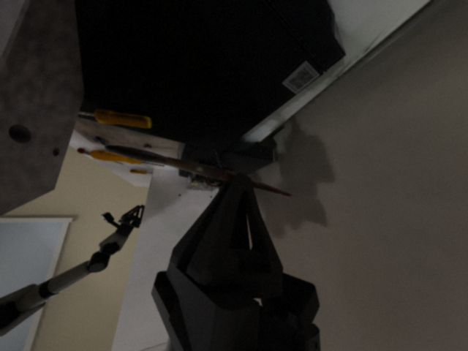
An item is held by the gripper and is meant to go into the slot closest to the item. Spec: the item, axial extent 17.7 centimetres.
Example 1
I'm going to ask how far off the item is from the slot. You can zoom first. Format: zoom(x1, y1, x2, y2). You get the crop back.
zoom(0, 0, 280, 280)
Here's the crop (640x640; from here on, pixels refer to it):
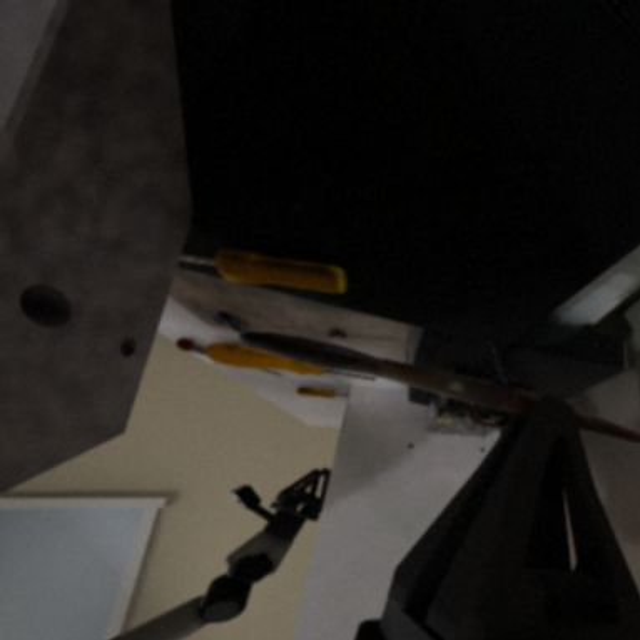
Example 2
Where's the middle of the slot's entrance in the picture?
[49, 307]
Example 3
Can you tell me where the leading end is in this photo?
[239, 335]
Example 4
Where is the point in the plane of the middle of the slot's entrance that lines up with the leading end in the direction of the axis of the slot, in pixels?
[61, 289]
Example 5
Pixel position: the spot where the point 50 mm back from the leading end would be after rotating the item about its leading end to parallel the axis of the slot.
[437, 386]
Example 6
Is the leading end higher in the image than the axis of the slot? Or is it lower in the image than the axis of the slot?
Higher
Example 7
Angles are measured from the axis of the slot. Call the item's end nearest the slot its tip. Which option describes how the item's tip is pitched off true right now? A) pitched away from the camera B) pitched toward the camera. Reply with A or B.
A
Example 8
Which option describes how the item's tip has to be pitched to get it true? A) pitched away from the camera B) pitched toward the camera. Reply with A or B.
B
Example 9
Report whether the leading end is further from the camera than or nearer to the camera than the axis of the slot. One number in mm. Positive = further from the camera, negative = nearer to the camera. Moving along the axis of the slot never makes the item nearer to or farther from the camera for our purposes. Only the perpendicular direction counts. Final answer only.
2.7
